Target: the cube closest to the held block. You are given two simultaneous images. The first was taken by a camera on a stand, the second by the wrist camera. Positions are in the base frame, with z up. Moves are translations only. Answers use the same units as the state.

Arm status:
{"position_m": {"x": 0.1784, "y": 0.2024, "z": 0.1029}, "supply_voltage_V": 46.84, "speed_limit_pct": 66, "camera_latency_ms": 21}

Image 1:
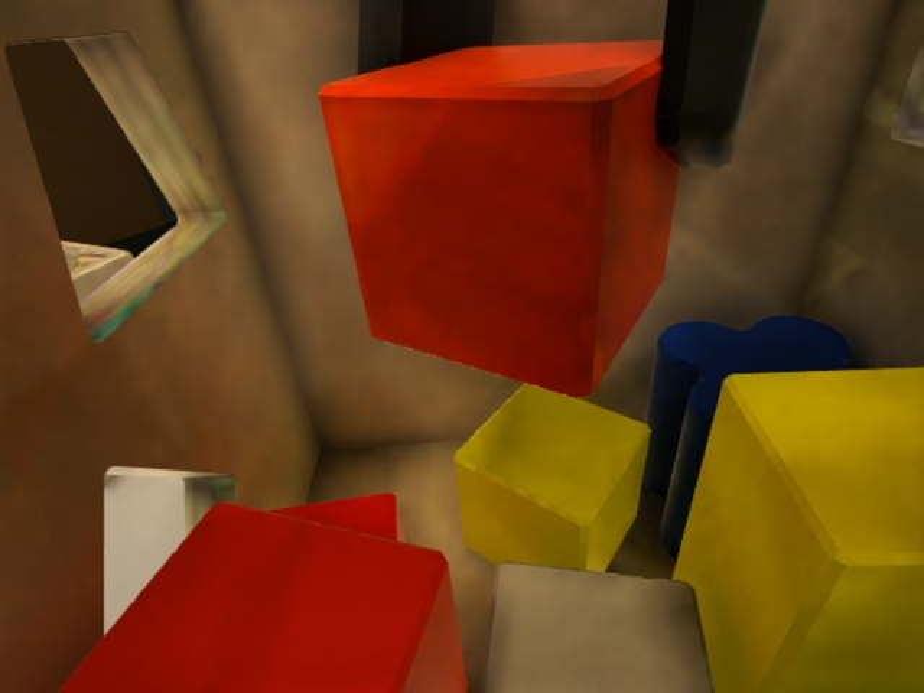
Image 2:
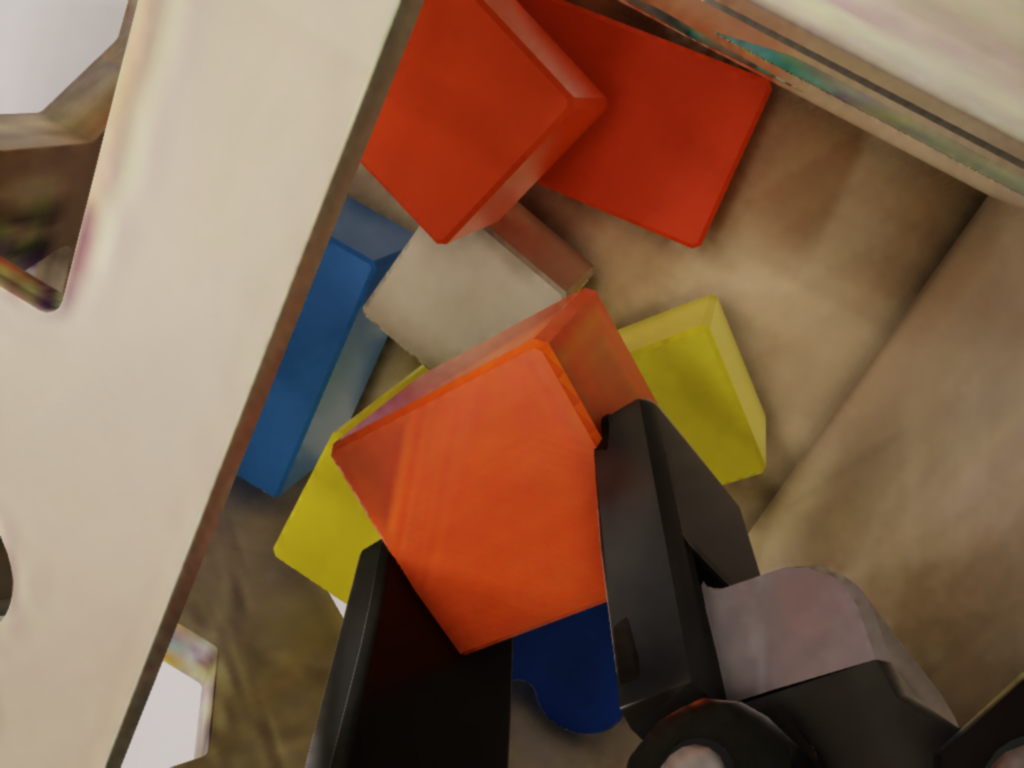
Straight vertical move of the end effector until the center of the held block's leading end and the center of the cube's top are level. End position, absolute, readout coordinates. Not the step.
{"x": 0.1784, "y": 0.2024, "z": 0.0633}
